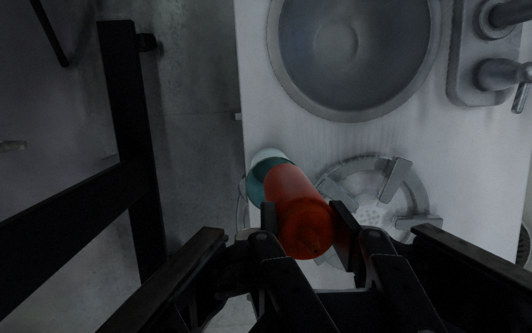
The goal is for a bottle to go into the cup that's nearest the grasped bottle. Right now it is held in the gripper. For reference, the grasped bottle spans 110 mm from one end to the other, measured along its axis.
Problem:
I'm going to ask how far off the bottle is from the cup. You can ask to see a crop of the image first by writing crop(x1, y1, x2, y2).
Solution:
crop(200, 140, 350, 290)
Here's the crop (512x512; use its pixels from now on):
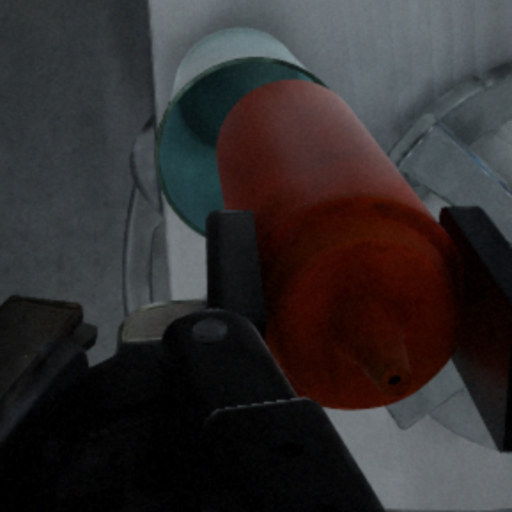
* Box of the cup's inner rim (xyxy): [159, 61, 349, 244]
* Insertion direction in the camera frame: [-0.04, -0.23, 0.97]

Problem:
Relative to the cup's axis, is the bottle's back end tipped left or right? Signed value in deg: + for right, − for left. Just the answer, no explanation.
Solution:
+1
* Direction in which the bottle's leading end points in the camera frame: [-0.06, -0.23, 0.97]
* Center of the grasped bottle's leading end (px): (289, 150)

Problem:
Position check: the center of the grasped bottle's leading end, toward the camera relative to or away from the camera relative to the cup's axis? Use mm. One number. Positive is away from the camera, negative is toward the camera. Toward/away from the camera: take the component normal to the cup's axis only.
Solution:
-0.5
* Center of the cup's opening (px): (254, 155)

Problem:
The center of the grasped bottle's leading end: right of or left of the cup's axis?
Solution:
Right
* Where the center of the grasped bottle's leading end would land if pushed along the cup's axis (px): (286, 143)
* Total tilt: 1°
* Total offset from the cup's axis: 8.2 mm
